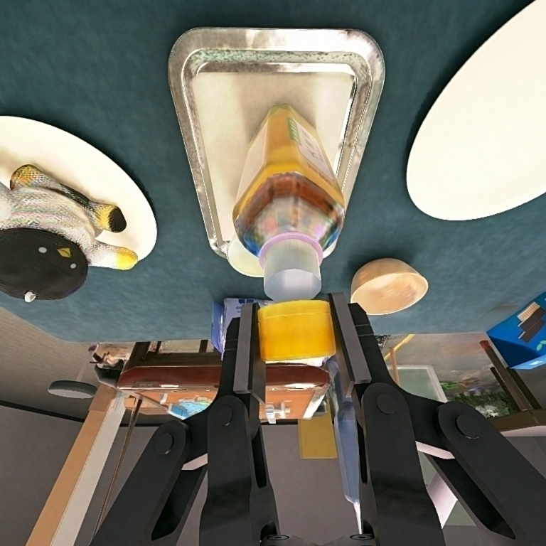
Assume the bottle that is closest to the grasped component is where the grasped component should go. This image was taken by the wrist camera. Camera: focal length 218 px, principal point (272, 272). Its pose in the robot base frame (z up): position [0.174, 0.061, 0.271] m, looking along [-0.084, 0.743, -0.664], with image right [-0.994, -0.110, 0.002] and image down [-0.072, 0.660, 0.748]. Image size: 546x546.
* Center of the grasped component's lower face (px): (293, 307)
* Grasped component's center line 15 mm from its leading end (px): (297, 342)
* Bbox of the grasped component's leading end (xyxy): [257, 299, 329, 314]
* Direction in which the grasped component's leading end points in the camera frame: [-0.09, -0.94, 0.33]
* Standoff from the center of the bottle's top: 9.4 mm
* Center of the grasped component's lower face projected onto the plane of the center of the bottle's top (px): (292, 291)

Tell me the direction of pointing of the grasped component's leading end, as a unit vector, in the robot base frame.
[0.13, -0.37, -0.92]

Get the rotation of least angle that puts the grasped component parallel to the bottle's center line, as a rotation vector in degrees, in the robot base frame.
[22, 7, 0]

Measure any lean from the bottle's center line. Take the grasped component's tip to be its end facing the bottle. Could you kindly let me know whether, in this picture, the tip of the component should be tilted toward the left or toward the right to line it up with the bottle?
The tip should be tilted toward the right.

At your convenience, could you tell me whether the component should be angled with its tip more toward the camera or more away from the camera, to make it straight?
Away

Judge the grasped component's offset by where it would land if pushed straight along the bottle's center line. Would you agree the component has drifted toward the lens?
No

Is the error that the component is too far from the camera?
Yes

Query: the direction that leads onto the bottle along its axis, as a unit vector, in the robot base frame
[0.00, 0.00, -1.00]
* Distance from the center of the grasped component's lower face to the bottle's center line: 2.1 mm
